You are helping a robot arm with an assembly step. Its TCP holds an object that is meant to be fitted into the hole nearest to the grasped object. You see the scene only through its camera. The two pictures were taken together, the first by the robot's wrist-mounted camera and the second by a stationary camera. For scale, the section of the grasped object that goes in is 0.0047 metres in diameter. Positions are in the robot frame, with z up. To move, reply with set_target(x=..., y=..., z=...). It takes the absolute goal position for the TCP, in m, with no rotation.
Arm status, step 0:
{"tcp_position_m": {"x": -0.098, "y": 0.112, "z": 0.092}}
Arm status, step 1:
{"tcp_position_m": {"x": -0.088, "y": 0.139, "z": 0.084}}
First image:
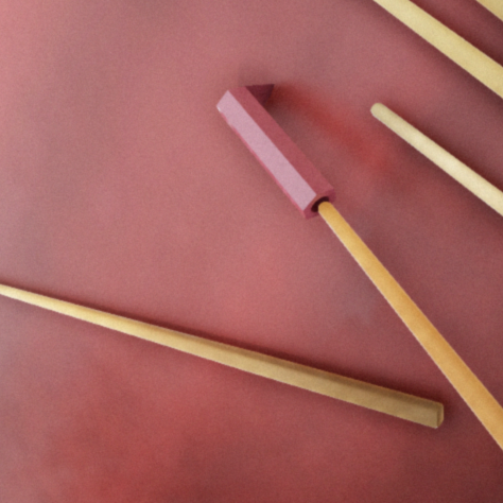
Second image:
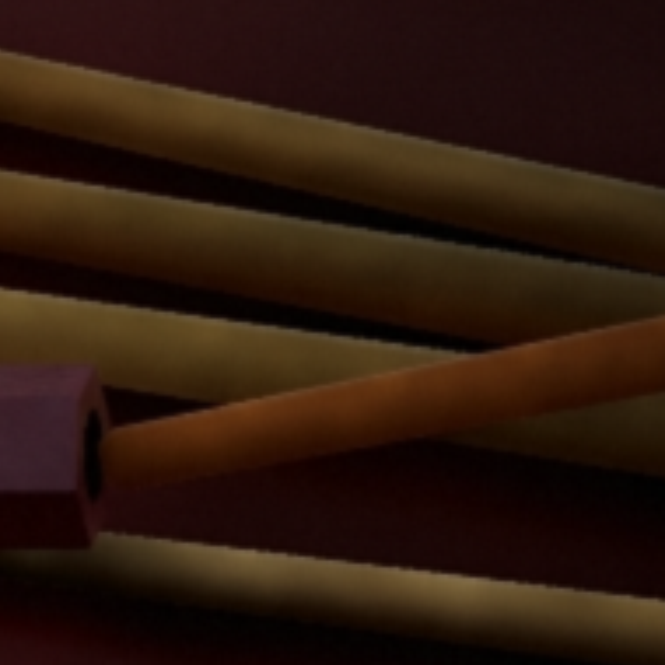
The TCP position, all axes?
{"x": -0.088, "y": 0.139, "z": 0.084}

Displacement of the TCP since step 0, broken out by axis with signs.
{"x": 0.010, "y": 0.027, "z": -0.008}
